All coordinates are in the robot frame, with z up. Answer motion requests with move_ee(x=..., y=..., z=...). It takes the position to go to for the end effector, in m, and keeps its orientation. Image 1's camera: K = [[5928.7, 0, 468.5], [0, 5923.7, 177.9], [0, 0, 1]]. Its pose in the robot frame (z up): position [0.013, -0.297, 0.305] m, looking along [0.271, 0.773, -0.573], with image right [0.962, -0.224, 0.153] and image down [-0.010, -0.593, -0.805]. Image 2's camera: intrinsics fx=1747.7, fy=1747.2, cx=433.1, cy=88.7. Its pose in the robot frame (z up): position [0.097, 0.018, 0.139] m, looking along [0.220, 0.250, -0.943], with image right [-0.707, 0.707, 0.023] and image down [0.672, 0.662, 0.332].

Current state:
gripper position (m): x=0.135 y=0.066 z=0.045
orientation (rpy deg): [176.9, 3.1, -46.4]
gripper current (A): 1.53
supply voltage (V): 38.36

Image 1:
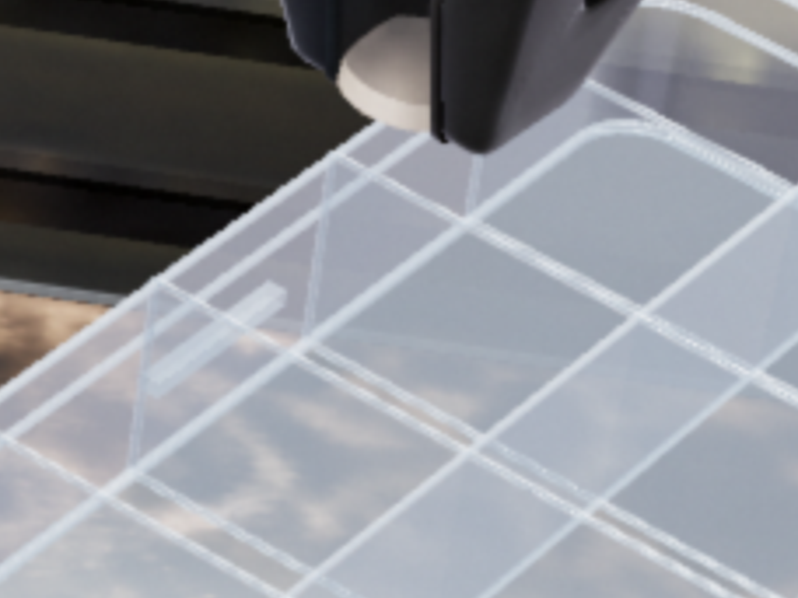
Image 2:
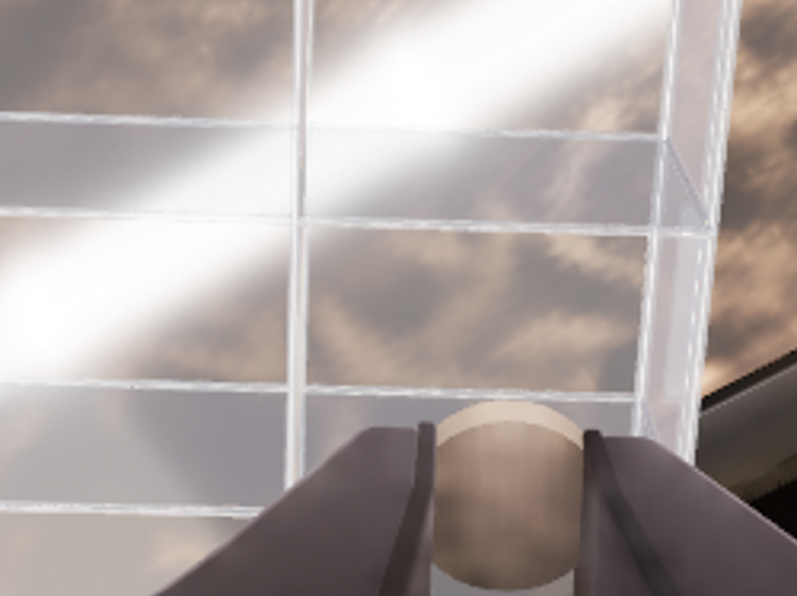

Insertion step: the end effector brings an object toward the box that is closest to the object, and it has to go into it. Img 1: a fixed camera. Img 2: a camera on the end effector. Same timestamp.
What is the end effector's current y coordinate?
0.066 m
